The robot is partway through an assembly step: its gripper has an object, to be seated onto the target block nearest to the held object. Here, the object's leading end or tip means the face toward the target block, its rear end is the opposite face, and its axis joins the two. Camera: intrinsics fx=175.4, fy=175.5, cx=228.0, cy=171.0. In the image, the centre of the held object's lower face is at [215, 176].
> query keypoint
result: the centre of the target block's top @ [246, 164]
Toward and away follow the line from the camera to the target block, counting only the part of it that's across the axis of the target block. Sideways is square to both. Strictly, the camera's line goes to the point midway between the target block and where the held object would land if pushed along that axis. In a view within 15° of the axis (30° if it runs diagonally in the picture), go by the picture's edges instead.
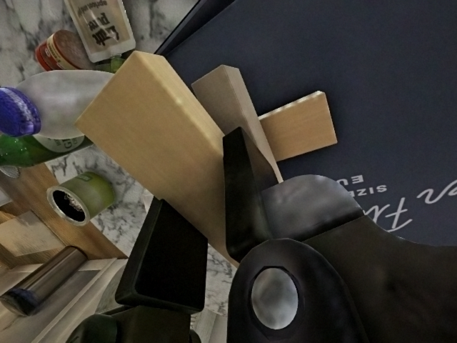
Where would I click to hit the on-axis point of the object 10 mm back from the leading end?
[211, 192]

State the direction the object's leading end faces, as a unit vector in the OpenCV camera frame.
[0.07, -0.49, 0.87]

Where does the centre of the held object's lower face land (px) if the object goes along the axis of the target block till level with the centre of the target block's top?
[226, 161]

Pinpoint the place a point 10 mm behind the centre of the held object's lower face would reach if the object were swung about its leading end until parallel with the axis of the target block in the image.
[205, 191]

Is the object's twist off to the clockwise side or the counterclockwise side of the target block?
counterclockwise

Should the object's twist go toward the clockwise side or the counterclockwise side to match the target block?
clockwise

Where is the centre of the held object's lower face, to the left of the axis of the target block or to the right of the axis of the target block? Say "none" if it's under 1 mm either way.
left

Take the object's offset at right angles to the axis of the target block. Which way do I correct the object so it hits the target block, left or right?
right

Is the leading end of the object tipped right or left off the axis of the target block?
left
